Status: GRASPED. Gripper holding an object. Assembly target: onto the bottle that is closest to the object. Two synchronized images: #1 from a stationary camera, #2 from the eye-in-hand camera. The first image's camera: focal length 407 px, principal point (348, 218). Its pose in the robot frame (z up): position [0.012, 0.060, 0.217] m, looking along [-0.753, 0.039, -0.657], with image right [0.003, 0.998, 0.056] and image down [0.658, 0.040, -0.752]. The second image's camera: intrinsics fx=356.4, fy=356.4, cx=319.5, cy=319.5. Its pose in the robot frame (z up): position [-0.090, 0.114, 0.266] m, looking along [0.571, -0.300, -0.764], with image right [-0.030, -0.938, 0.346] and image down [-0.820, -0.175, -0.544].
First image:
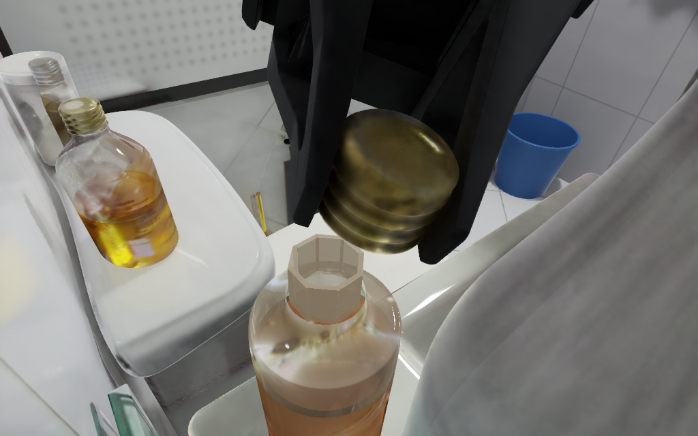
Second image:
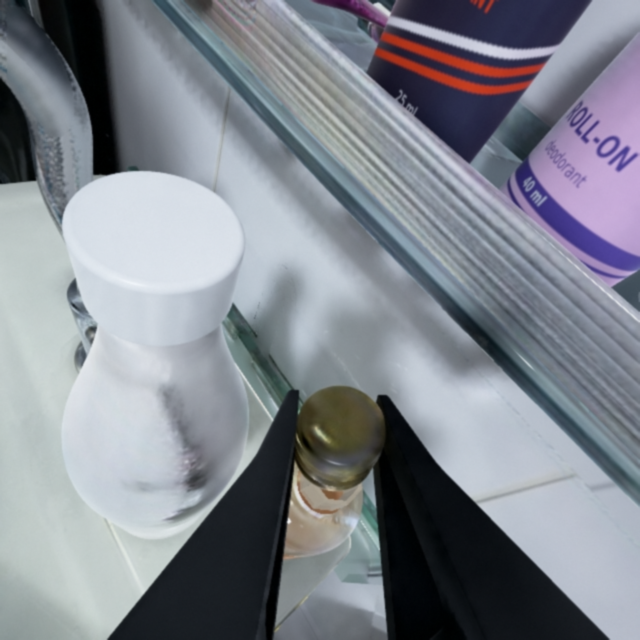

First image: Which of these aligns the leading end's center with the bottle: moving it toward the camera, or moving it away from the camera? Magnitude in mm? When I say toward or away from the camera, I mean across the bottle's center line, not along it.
away, 3 mm
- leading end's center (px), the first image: (372, 206)
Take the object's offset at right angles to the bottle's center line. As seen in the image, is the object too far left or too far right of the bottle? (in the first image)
Too far right
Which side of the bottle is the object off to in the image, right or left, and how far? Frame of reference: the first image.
Right, 10 mm
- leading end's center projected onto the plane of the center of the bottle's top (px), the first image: (364, 271)
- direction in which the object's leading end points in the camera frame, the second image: [-0.09, 0.66, 0.74]
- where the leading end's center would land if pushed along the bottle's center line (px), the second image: (311, 463)
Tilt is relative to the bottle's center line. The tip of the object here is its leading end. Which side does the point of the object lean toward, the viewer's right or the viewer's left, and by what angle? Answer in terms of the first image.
The viewer's left, 15°
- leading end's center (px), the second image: (334, 447)
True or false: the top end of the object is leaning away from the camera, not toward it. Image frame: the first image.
False
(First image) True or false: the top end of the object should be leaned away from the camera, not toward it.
True
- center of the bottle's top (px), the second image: (337, 474)
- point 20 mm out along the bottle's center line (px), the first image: (328, 201)
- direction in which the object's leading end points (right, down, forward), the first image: [-0.31, 0.64, 0.71]
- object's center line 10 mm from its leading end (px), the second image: (338, 434)
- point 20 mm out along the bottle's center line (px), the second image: (360, 461)
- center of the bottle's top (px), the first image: (326, 260)
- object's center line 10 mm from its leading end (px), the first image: (388, 174)
